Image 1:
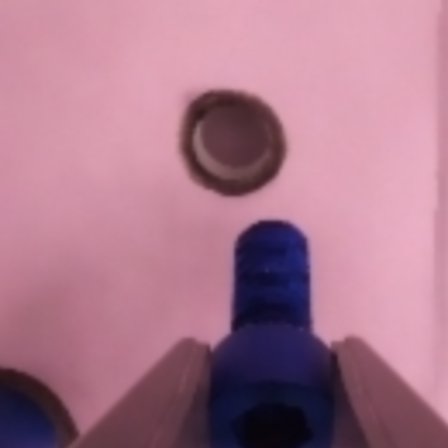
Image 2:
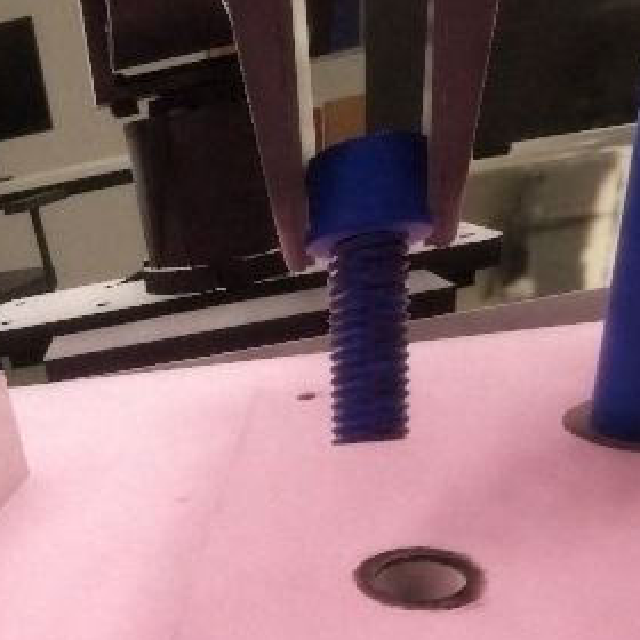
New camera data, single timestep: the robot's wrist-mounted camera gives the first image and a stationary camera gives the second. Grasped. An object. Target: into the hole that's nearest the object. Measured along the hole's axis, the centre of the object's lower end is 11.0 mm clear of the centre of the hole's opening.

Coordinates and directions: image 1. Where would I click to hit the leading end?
[271, 247]
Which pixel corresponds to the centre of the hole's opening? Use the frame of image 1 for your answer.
[231, 143]
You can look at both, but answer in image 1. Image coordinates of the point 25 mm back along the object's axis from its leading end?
[271, 407]
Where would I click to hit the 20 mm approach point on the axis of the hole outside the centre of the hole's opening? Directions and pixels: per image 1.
[219, 170]
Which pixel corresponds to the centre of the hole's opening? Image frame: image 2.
[420, 576]
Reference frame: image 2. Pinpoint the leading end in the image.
[370, 442]
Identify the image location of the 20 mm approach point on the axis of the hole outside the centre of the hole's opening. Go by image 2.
[428, 384]
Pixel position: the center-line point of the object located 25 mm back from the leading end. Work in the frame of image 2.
[366, 190]
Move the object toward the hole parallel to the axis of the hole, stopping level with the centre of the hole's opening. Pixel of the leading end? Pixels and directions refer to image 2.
[370, 532]
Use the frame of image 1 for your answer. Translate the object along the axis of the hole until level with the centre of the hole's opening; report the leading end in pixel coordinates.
[273, 226]
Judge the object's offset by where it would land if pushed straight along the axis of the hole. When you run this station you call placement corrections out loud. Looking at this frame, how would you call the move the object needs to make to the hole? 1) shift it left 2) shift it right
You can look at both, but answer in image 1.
1
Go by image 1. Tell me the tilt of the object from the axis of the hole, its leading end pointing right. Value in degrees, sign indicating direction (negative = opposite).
-1
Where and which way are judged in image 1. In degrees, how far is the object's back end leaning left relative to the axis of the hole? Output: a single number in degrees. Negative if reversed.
-1
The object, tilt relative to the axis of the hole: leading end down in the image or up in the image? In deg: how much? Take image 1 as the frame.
Up, 23°
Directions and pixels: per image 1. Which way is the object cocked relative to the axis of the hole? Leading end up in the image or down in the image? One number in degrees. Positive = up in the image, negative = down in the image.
23
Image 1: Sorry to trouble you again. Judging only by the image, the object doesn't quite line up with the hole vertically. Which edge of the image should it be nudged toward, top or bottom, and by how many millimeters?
Top, 10.0 mm
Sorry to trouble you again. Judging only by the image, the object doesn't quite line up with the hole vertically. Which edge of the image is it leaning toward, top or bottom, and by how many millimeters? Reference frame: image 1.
Bottom, 10.0 mm
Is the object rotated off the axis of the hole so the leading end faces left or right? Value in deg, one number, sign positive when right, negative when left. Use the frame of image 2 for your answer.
2
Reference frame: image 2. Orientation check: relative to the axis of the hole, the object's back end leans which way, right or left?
Left
